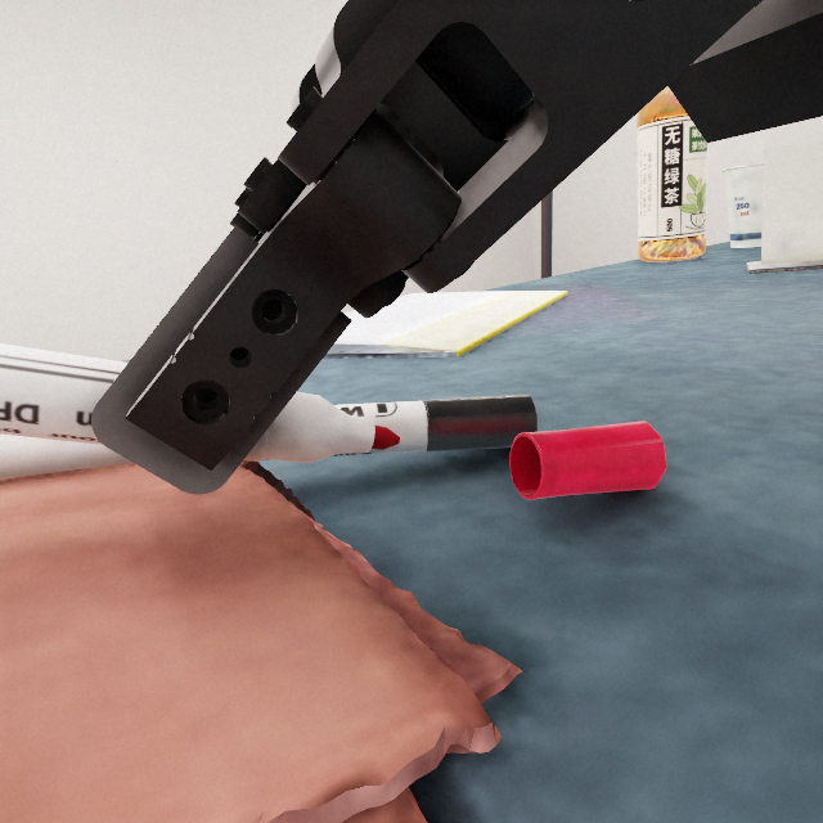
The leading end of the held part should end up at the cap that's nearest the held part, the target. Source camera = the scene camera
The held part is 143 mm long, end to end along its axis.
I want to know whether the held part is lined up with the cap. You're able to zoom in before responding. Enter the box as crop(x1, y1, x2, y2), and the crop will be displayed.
crop(170, 210, 640, 680)
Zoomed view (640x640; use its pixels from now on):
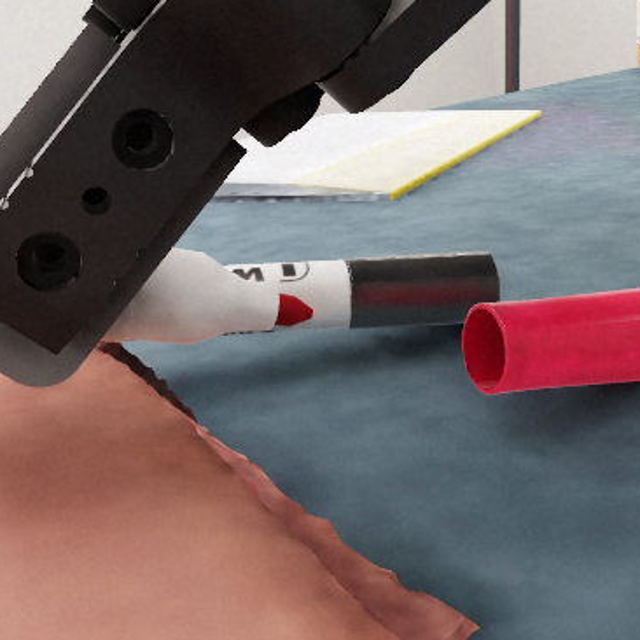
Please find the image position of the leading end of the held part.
(311, 313)
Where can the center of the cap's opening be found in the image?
(483, 348)
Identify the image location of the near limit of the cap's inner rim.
(504, 348)
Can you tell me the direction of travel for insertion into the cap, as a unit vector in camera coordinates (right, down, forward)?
[0.95, -0.05, 0.32]
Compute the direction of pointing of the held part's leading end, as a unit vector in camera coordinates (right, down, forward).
[0.92, 0.14, 0.35]
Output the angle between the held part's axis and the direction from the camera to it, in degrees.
70 degrees
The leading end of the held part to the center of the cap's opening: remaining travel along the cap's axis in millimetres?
29.3 mm
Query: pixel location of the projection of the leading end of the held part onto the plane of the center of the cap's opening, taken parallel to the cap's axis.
(488, 300)
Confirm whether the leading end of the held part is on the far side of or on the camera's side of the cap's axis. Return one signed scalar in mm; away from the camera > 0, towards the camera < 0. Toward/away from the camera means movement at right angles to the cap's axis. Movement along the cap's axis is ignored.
-3.0
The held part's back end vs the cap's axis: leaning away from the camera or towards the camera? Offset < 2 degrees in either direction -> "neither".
towards
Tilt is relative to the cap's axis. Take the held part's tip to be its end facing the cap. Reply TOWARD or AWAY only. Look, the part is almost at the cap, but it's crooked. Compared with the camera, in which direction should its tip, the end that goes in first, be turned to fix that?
TOWARD
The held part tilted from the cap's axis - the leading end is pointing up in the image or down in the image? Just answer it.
down
